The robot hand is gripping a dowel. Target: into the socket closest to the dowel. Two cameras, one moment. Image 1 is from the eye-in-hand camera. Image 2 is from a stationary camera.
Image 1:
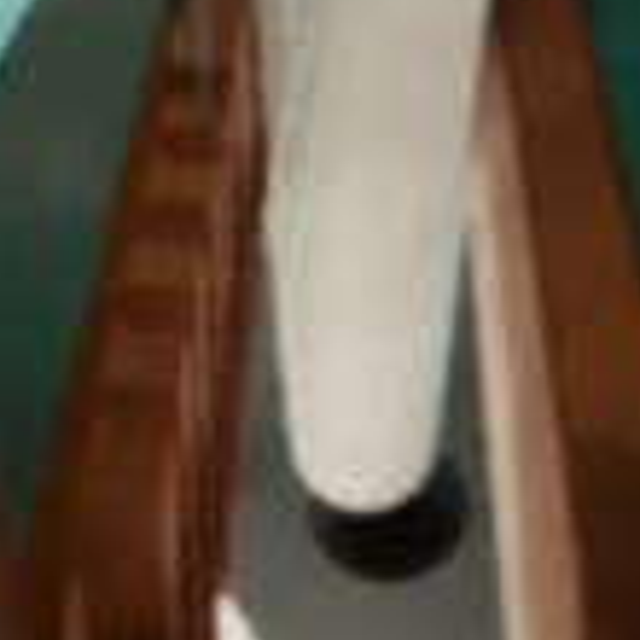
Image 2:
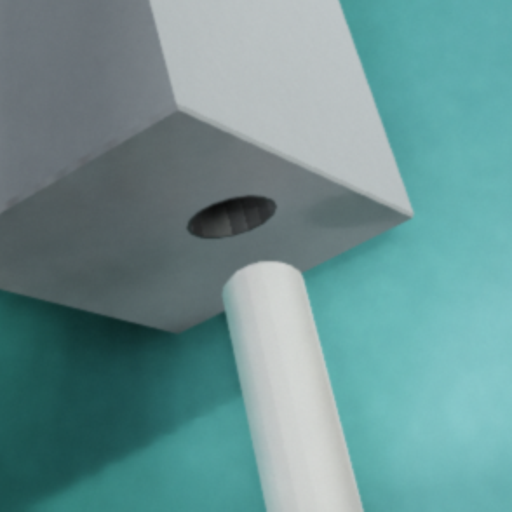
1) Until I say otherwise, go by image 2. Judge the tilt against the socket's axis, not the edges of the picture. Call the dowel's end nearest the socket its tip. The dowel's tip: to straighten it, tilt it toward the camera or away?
Toward, by 12°.
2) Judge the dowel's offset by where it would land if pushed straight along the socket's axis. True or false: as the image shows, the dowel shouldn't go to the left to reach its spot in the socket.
False
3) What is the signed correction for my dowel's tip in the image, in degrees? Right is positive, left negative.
-2°
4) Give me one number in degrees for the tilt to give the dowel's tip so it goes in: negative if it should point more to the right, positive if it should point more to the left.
+2°
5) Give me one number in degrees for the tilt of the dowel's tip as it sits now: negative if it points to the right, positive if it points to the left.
-2°
